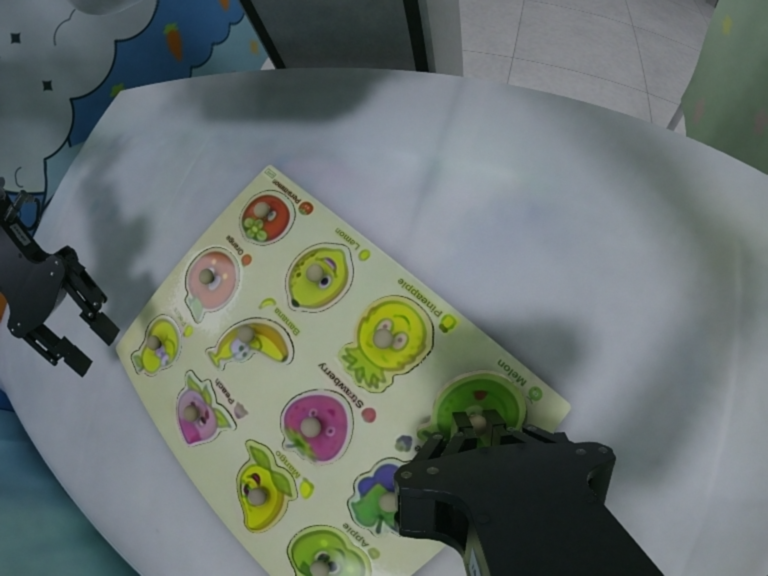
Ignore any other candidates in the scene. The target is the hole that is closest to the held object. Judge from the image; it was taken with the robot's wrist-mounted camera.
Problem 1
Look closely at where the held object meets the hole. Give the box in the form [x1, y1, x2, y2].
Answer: [380, 320, 580, 520]
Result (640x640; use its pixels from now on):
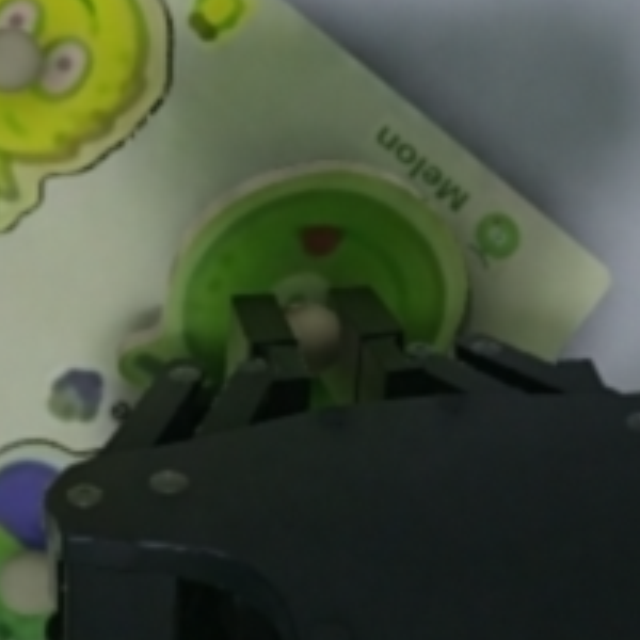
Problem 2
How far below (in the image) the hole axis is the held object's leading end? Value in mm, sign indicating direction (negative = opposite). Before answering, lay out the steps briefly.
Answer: Leading end at [290, 323], hole at [309, 327]
Gap along the axis ≈ 17.3 mm
Pushed straight in, it lands at [287, 319]
Its miss has a component of 9.6 px toward the top of the picture
Scale that way ≈ 5.26 px/mm
Offset = 9.6 / 5.26 = 1.8 mm
Answer: -1.8
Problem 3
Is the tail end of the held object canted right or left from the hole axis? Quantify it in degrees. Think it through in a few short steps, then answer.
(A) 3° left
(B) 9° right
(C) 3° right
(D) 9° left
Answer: Leading end at [290, 323]
10 mm back along its center line: [302, 356]
If it were straight, that would be at [293, 326]
The difference has a component of 9.6 px right
At about 6.06 px/mm, that's 9.6 / 6.06 = 1.6 mm
Its tail end leans asin(1.6 / 10) = 9° that way, so its leading end points left
Answer: B
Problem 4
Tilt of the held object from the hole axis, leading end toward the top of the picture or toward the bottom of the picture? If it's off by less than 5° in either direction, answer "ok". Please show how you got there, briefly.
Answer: Leading end at [290, 323]
10 mm back along its center line: [302, 356]
If it were straight, that would be at [293, 326]
The difference has a component of 31.2 px toward the bottom of the picture
At about 5.96 px/mm, that's 31.2 / 5.96 = 5.2 mm
Its tail end leans asin(5.2 / 10) = 31° that way, so its leading end points toward the top of the picture
Answer: Up
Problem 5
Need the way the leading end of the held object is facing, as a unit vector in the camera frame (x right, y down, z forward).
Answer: [0.01, -0.23, 0.97]
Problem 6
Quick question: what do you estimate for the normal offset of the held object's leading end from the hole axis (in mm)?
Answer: 4.6
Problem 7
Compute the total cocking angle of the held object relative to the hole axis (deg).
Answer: 33
